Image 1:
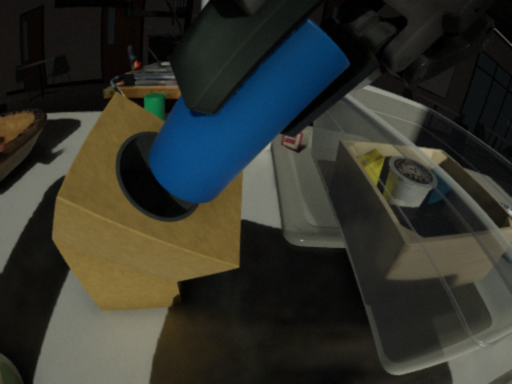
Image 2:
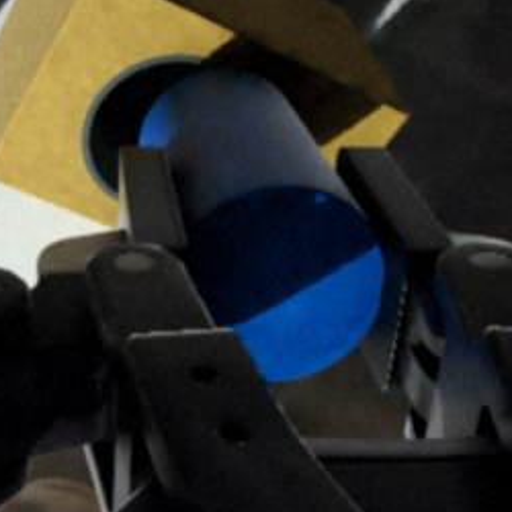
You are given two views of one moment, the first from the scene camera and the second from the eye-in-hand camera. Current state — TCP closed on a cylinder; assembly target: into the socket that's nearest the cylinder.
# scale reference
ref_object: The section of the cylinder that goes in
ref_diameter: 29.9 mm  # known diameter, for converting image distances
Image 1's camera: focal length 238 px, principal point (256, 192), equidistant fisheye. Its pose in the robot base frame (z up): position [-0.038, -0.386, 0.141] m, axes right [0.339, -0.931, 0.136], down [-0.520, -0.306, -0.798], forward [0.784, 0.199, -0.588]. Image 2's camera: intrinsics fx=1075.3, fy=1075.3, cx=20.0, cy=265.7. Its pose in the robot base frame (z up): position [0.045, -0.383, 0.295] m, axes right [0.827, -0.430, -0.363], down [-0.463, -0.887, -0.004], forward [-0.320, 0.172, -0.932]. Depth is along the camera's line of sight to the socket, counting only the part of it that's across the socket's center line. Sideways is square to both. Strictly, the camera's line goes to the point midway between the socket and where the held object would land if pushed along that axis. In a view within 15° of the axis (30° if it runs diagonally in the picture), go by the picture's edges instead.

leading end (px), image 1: (186, 168)
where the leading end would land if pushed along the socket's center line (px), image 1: (180, 173)
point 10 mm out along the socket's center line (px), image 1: (176, 159)
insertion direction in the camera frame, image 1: [-0.73, 0.38, 0.57]
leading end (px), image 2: (217, 145)
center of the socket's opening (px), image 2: (172, 138)
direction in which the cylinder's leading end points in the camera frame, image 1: [-0.63, 0.55, 0.55]
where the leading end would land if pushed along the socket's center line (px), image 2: (214, 135)
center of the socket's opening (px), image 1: (162, 173)
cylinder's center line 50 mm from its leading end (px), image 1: (283, 52)
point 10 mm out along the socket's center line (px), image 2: (179, 165)
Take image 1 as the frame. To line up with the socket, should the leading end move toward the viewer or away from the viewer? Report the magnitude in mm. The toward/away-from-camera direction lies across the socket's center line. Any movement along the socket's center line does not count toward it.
toward, 6.7 mm
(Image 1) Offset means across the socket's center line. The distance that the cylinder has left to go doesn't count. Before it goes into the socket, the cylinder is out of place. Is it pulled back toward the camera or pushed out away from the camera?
Pushed out
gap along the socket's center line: 3.9 mm
